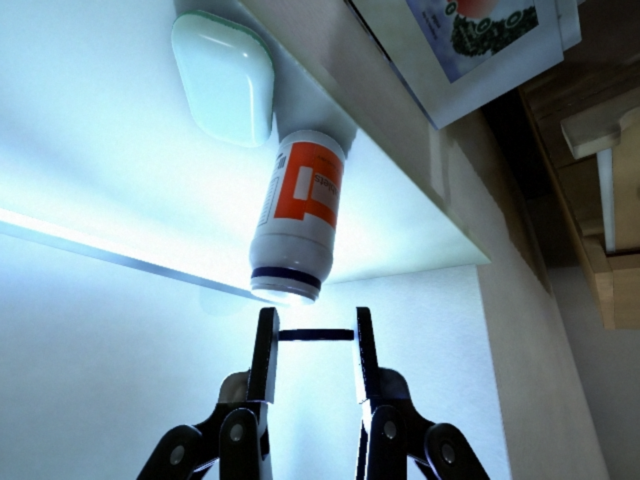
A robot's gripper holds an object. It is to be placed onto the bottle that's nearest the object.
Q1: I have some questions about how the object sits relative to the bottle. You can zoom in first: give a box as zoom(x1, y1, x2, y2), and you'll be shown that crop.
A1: zoom(180, 180, 450, 450)
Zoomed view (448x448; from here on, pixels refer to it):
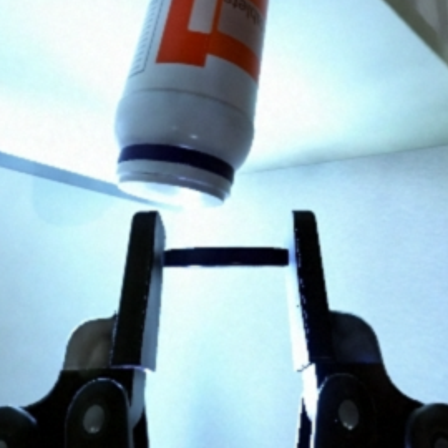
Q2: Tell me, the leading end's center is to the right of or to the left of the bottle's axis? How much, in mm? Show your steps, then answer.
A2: Leading end at (227, 250), bottle at (171, 196)
Gap along the axis ≈ 13.6 mm
Pushed straight on, it lands at (233, 205)
Its miss has a component of 62.5 px to the right
Scale that way ≈ 3.08 px/mm
Offset = 62.5 / 3.08 = 20.3 mm
So: 20.3 mm right
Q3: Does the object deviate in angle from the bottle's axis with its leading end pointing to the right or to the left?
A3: Left
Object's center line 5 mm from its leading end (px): (227, 267)
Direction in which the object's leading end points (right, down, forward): [0.00, -0.91, 0.42]
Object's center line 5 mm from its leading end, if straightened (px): (224, 267)
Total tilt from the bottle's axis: 8°
